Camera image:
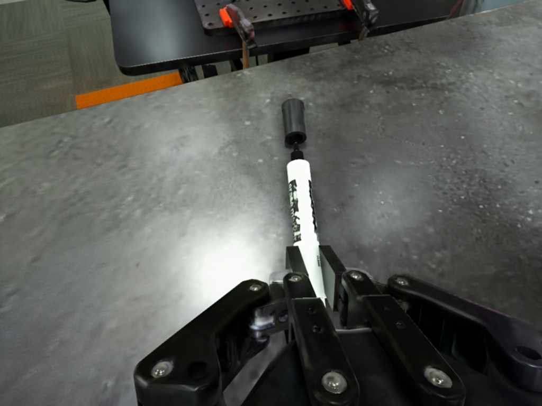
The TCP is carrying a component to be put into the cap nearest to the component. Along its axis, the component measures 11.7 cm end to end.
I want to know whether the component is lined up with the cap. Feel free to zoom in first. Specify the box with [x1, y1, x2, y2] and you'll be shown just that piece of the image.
[250, 110, 350, 210]
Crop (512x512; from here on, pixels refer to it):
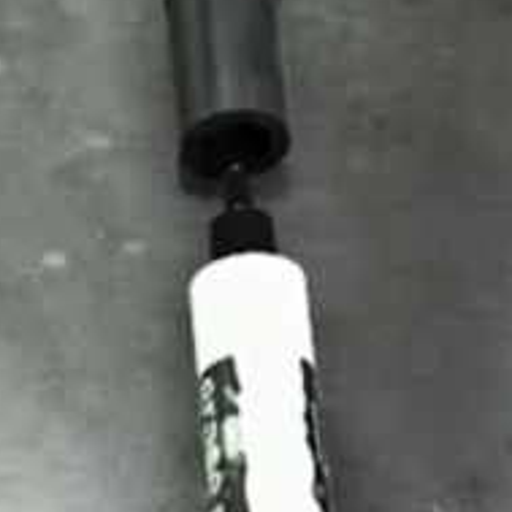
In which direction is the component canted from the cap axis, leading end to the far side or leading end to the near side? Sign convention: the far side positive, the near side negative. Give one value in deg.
0.3
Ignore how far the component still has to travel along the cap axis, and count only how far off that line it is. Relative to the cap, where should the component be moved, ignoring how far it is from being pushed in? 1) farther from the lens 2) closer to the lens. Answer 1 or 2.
2
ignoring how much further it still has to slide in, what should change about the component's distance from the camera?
make it closer
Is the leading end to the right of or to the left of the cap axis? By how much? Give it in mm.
0.4 mm left
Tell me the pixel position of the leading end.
[234, 165]
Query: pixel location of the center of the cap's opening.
[235, 146]
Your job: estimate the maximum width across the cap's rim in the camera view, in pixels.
73
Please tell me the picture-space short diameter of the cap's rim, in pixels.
46
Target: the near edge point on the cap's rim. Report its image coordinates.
[233, 122]
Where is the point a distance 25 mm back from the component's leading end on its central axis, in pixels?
[249, 311]
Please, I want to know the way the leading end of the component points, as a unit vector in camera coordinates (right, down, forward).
[-0.04, -0.90, 0.43]
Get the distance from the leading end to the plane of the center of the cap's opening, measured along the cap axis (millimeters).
2.2
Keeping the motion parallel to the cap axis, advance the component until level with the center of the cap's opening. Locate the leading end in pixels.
[233, 153]
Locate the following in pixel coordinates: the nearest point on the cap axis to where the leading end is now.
[236, 158]
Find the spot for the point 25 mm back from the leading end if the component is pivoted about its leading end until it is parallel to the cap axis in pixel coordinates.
[249, 311]
